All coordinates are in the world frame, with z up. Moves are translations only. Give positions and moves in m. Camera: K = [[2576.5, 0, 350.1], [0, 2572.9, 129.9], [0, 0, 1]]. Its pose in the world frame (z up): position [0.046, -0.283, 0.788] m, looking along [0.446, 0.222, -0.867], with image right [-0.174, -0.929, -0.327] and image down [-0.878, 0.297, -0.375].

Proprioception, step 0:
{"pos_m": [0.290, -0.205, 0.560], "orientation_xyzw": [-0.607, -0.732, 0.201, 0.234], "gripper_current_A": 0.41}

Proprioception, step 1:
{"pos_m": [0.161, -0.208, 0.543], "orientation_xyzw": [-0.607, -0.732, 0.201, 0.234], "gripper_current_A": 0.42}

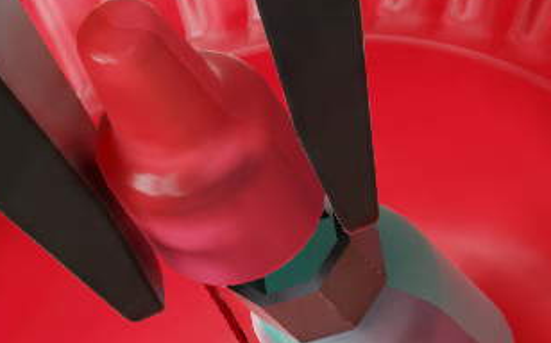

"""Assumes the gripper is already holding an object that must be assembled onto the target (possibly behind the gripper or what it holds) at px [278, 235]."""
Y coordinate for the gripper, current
-0.208
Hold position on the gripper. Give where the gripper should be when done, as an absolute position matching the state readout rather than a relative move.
[0.161, -0.208, 0.543]
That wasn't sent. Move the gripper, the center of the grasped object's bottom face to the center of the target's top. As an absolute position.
[0.159, -0.210, 0.538]
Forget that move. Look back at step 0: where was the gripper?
[0.290, -0.205, 0.560]
